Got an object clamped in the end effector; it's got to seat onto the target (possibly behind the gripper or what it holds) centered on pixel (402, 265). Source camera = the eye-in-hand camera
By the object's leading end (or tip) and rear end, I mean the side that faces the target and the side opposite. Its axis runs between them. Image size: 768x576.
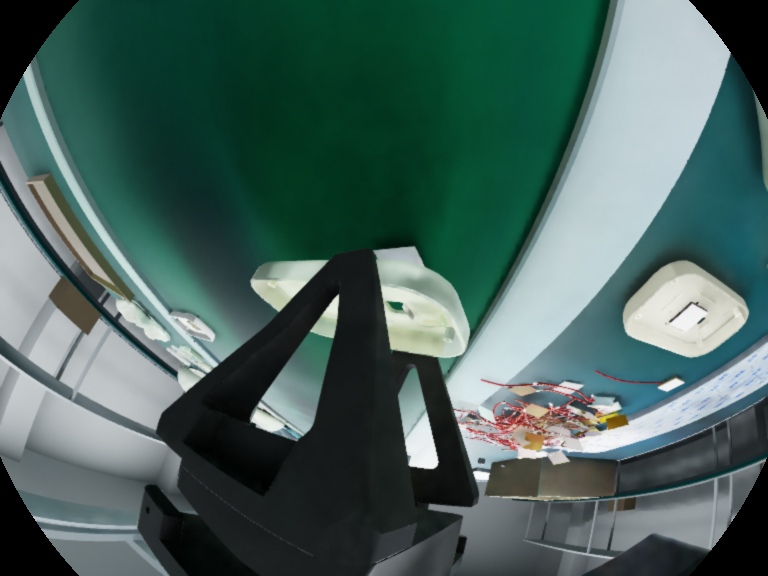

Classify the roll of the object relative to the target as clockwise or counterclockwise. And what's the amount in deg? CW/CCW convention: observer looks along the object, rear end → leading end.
Clockwise, 2 degrees
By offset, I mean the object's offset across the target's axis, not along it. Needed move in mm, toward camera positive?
-1.6 mm
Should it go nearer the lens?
No
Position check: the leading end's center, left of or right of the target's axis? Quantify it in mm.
Left, 15.1 mm
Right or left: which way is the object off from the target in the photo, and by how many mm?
Left, 15.1 mm
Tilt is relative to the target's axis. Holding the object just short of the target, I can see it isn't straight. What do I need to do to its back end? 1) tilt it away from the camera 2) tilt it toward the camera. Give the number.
2
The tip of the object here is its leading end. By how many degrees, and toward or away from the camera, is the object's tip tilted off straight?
9 degrees, toward the camera.
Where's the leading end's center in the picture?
(354, 296)
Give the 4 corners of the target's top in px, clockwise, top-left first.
(372, 250), (415, 245), (430, 279), (390, 282)
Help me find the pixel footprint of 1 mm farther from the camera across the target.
1.4
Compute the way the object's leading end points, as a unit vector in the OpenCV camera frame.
[0.33, -0.83, 0.46]
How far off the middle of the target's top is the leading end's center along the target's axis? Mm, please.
28.3 mm
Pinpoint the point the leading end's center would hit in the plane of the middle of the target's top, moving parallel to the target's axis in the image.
(374, 252)
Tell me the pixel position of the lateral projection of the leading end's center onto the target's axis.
(386, 311)
